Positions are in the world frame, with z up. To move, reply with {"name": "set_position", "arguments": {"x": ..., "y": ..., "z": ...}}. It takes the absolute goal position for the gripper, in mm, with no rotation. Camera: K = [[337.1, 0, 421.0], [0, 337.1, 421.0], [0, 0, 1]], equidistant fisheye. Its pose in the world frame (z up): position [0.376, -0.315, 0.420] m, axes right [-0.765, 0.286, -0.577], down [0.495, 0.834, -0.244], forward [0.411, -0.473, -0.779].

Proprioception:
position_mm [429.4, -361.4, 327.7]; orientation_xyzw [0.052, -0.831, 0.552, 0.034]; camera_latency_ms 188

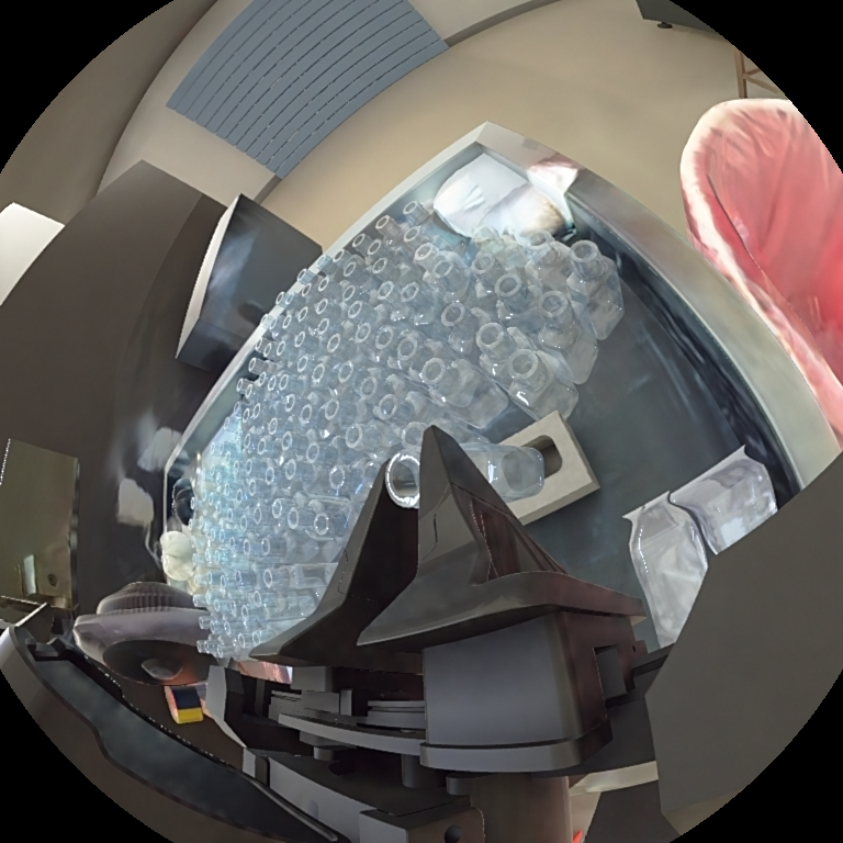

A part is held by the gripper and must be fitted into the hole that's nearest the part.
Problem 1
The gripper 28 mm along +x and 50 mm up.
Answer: {"name": "set_position", "arguments": {"x": 457.4, "y": -361.4, "z": 377.7}}
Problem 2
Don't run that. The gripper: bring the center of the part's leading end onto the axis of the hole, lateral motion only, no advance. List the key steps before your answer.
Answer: Now at [429.4, -361.4, 327.7]
Move by [-3.9, -8.0, 0.0]
x: 429.4 - 3.9 = 425.5
y: -361.4 - 8.0 = -369.4
z: 327.7 + 0.0 = 327.7
Answer: {"name": "set_position", "arguments": {"x": 425.5, "y": -369.4, "z": 327.7}}
